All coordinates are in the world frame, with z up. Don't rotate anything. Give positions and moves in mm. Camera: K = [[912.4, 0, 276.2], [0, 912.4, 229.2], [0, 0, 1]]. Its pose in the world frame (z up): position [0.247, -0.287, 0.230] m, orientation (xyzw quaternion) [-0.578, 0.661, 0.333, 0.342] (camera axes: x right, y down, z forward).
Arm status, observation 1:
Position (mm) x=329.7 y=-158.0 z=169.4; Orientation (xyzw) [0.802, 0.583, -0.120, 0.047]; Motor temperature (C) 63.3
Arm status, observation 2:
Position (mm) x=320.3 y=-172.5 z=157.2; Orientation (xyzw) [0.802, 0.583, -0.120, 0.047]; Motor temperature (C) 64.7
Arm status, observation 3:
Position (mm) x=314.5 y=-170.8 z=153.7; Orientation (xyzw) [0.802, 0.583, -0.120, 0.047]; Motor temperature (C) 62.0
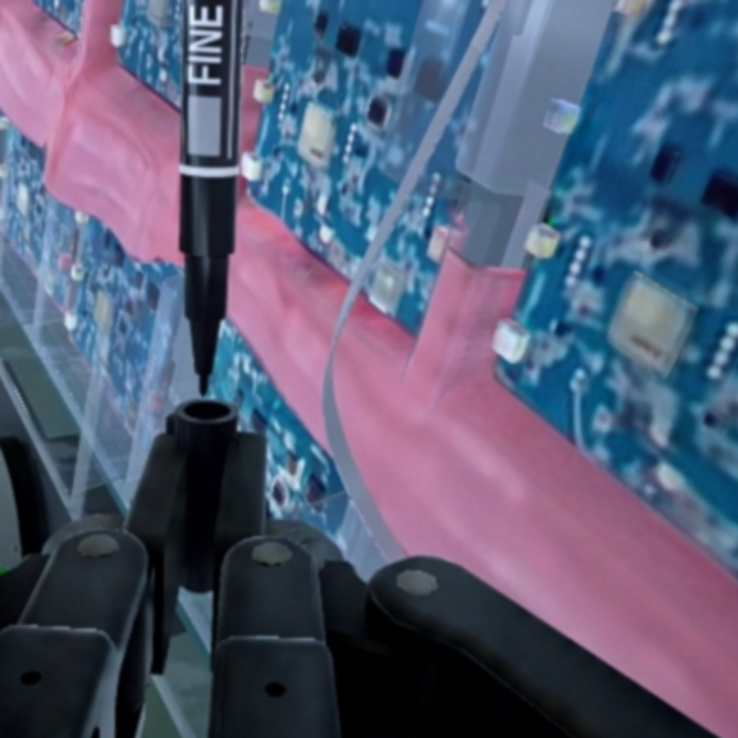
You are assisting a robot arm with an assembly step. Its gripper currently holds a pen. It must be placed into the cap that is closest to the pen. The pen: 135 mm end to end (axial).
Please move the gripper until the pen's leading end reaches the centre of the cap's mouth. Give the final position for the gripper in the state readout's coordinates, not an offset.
x=312.4 y=-174.6 z=155.2
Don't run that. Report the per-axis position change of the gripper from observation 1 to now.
x=-15.2 y=-12.8 z=-15.7
